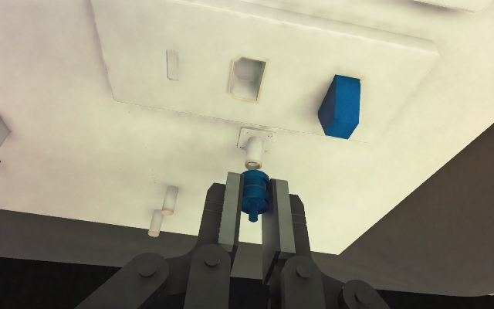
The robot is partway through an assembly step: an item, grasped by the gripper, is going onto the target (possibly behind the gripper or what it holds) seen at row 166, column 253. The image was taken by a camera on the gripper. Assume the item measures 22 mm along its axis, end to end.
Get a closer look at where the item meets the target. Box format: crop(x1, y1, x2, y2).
crop(180, 120, 310, 250)
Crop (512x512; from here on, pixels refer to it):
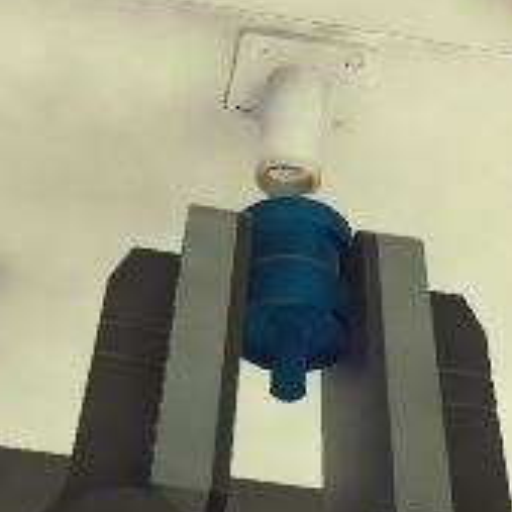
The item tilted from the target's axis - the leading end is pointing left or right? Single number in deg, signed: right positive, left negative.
-1.5
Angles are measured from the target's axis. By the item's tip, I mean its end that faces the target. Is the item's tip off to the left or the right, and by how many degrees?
The left, 1.5°
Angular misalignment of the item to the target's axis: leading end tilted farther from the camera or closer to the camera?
Farther
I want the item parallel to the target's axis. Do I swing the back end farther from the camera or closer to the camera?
Farther
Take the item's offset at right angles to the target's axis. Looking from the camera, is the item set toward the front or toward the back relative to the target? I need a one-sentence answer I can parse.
It is set toward the front.
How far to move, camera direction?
5 mm away from the camera.
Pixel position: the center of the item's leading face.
(291, 233)
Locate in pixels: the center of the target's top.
(288, 183)
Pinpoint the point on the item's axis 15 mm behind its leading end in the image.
(287, 339)
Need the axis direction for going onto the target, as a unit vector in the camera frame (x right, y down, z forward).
[0.07, -0.80, 0.59]
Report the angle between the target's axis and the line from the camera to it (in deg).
55.7
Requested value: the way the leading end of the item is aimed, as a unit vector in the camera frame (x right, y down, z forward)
[0.04, -0.70, 0.71]
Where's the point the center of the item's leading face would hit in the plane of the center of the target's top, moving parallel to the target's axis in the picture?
(296, 161)
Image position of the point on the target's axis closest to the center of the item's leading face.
(283, 253)
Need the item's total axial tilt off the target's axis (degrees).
9.2
